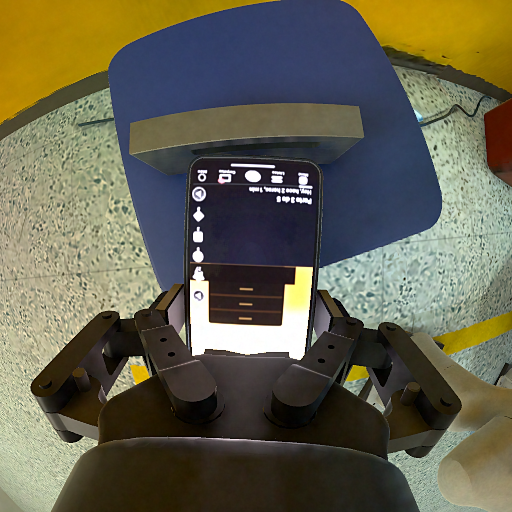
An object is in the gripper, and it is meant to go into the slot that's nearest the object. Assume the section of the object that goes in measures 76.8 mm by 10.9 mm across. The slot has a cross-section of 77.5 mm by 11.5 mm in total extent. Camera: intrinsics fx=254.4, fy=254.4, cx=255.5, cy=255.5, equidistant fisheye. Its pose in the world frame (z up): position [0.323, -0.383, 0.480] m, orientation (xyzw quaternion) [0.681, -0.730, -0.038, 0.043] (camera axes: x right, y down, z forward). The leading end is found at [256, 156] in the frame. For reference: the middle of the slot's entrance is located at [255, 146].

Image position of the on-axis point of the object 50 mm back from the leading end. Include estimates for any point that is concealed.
[252, 243]
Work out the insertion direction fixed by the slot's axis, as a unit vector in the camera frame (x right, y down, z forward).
[-0.07, -0.99, -0.12]
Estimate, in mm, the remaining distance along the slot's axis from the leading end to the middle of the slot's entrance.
8 mm
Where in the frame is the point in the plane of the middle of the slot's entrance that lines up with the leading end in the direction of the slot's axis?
[255, 143]
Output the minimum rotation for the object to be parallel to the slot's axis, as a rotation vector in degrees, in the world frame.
[0, 0, 7]
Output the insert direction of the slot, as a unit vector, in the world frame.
[1.00, 0.00, 0.00]
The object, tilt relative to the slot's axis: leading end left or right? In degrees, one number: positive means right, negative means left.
7
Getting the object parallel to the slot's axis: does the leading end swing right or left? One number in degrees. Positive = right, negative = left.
-7
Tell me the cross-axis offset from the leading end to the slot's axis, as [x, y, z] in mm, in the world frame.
[0.0, -0.5, -5.6]
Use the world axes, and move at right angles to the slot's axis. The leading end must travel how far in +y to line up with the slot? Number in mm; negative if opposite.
-1
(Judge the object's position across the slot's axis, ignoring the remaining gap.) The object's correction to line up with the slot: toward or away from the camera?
Away
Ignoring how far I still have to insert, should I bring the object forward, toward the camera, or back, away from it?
I should bring it back.
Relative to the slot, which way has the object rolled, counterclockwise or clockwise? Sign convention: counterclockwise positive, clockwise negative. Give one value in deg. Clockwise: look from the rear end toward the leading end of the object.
0
